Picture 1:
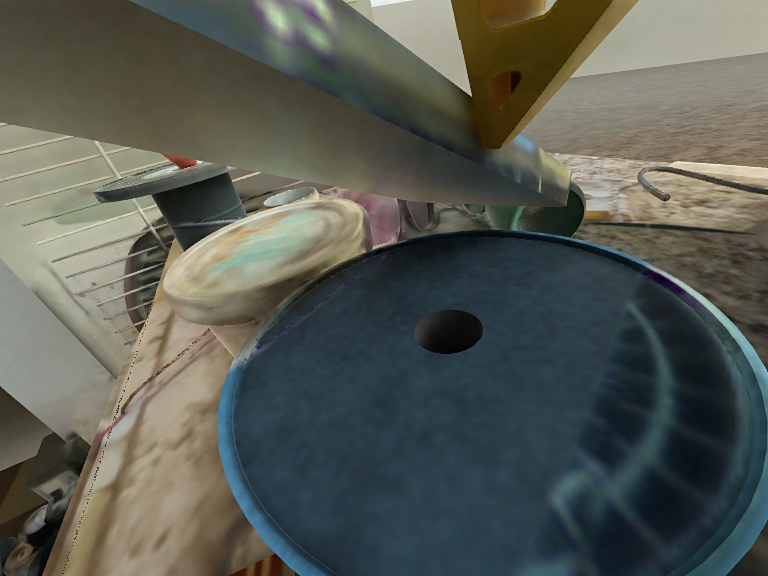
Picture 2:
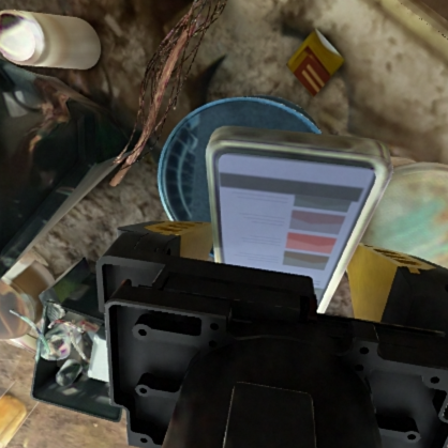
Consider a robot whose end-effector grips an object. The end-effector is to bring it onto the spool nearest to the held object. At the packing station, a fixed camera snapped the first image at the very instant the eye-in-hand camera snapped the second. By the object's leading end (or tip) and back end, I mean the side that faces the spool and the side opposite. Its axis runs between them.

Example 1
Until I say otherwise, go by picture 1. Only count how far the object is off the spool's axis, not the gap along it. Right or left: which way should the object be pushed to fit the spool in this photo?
It should be pushed to the right.
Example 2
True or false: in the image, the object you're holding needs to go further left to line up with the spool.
False
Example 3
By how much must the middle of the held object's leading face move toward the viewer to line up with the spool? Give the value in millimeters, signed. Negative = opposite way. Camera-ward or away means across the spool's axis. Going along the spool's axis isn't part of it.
29.0
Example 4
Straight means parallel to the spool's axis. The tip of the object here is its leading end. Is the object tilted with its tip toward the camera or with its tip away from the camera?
It's tilted 21° with its tip toward the camera.
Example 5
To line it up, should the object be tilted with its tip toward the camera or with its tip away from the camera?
Tilt it 21° with its tip away from the camera.
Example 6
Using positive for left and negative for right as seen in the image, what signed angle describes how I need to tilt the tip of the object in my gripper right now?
-16°
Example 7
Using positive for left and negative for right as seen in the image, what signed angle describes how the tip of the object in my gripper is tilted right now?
16°
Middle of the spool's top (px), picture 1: x=446, y=328
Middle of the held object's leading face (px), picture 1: x=375, y=177
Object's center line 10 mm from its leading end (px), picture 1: x=378, y=143
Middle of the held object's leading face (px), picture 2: x=279, y=240
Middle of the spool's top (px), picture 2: x=246, y=188
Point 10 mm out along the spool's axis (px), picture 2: x=244, y=193
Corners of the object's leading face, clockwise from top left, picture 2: x=203, y=120, x=395, y=141, x=320, y=303, x=222, y=288
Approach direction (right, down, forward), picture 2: [0.11, -0.35, 0.93]
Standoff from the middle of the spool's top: 40.4 mm
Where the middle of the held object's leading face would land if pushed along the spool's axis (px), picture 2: x=282, y=211
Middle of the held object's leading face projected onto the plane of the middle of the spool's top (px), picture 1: x=398, y=285
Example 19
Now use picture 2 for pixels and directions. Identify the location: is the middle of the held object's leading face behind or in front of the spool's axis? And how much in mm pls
Behind, 12.0 mm
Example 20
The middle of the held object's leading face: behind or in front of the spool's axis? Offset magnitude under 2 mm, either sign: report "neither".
Behind
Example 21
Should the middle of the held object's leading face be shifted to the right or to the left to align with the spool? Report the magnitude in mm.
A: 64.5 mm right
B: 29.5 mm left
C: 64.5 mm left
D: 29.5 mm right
B
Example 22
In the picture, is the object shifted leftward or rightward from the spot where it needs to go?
It's shifted rightward.
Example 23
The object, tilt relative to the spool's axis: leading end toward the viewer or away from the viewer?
Toward
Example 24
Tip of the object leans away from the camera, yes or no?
No
